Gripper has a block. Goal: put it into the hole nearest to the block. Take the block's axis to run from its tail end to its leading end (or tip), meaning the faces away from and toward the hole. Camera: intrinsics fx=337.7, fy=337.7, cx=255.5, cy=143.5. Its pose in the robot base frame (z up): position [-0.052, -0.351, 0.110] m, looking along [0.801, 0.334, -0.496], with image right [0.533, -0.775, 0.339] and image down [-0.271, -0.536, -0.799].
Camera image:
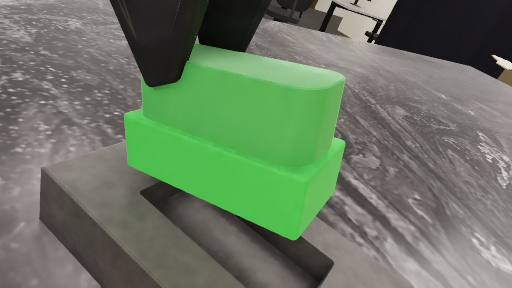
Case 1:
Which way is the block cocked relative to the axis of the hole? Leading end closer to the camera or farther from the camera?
Closer
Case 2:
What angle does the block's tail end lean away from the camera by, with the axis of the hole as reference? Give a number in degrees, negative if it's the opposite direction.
4
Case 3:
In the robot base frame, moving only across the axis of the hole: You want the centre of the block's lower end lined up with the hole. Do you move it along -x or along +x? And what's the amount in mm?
+x, 1 mm
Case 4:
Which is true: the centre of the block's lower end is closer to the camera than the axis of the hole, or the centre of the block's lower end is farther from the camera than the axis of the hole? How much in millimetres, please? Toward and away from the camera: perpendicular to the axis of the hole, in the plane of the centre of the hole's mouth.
Farther, 2 mm
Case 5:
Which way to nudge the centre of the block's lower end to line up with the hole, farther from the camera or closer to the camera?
Closer
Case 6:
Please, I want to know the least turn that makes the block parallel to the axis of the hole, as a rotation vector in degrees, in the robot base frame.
[16, 2, 0]
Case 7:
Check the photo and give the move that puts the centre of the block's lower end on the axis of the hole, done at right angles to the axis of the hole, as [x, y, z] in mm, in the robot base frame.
[1.4, -10.0, 0.0]
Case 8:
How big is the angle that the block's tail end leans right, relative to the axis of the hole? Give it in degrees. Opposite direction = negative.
-15
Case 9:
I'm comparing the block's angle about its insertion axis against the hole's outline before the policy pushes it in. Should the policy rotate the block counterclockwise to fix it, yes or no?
No.
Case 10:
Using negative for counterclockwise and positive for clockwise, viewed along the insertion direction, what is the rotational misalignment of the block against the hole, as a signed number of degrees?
-2°
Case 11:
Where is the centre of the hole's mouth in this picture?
(238, 228)
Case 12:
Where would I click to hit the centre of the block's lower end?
(229, 177)
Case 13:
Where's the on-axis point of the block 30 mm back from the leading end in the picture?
(235, 90)
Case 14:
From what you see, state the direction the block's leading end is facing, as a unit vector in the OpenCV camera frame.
[-0.10, 0.91, 0.41]
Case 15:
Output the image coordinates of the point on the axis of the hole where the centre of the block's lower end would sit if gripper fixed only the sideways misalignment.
(254, 193)
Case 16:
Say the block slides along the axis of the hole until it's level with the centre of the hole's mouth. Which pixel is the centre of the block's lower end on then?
(215, 212)
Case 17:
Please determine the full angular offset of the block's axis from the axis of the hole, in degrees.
16°
